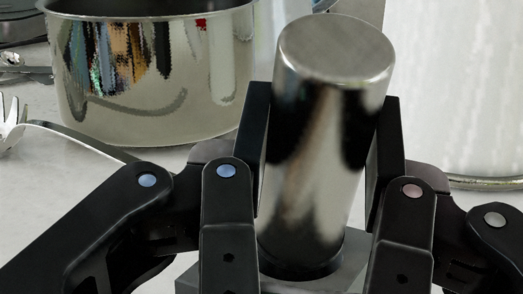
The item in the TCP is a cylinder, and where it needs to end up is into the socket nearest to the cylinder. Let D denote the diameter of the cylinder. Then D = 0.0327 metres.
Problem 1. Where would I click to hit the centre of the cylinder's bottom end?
(297, 232)
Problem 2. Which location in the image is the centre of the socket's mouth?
(295, 254)
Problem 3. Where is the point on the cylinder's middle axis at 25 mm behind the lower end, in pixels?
(307, 186)
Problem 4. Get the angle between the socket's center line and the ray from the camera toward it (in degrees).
58
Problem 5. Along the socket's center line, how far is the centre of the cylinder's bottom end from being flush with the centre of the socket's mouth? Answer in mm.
7.5 mm
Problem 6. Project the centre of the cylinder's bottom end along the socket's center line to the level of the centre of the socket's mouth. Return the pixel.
(296, 251)
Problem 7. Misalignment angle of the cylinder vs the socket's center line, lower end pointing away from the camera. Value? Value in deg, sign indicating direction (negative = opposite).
23
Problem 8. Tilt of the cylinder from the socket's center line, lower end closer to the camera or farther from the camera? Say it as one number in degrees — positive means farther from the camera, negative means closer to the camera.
23
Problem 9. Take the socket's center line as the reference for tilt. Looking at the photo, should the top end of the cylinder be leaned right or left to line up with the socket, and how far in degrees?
Left, 7°
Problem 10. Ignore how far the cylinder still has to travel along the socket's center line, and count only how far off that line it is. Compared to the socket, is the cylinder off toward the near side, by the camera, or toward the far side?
Toward the far side, 2.4 mm.
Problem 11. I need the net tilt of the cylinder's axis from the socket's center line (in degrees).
24
